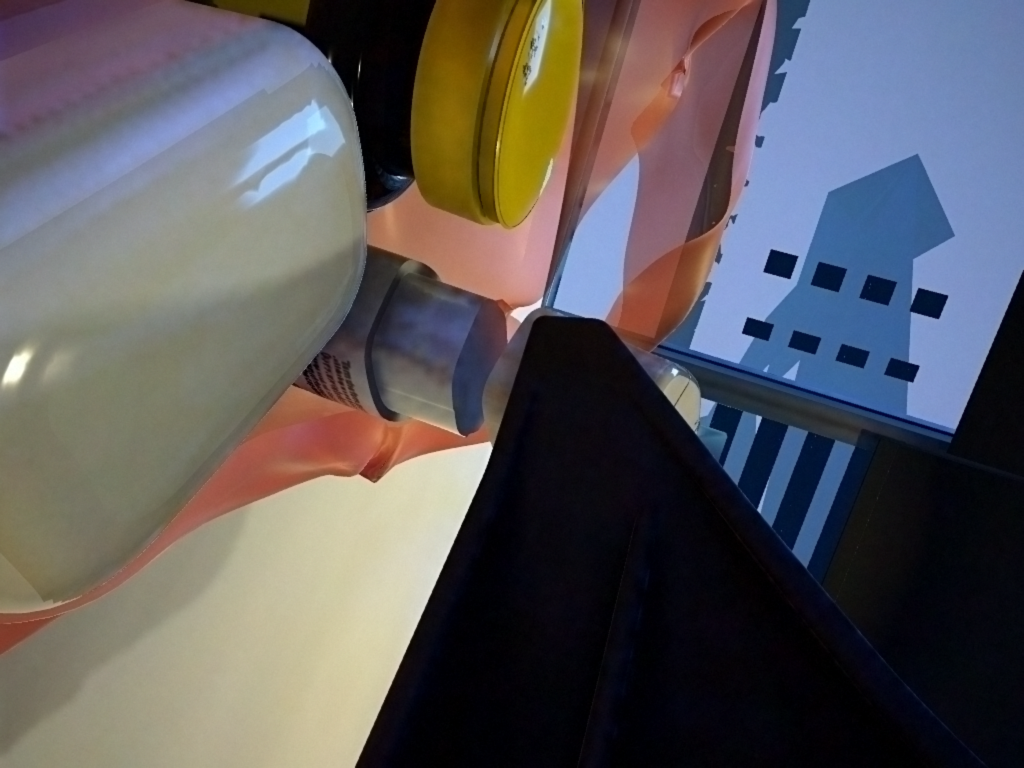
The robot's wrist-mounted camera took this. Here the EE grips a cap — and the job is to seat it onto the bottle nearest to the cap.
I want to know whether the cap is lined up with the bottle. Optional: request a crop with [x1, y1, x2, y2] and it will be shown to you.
[310, 180, 640, 510]
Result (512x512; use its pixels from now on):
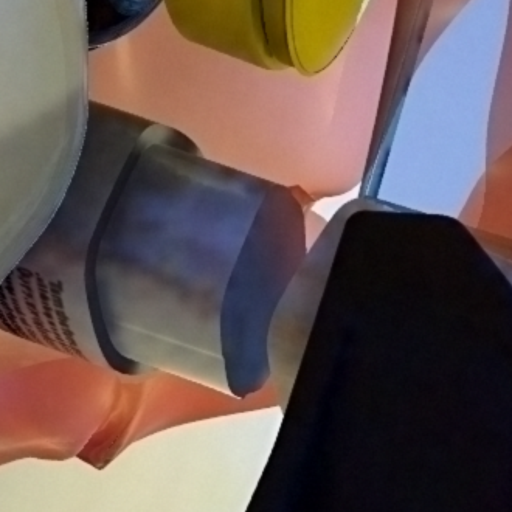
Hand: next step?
Swing the cap's tail end 6 degrees toward the top of the picture and 17 degrees away from the viewer, pivoting on its leading end. Shift the cap 0.6 mm toward the top of the picture and 2.0 mm toward the viewer. Then guide it straight on.
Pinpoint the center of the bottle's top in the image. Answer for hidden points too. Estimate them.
(267, 298)
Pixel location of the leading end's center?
(360, 335)
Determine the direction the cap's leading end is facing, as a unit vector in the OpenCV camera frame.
[-0.80, -0.39, 0.46]
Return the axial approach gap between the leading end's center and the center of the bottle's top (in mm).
12.5
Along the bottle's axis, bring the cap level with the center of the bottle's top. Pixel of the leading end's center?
(269, 304)
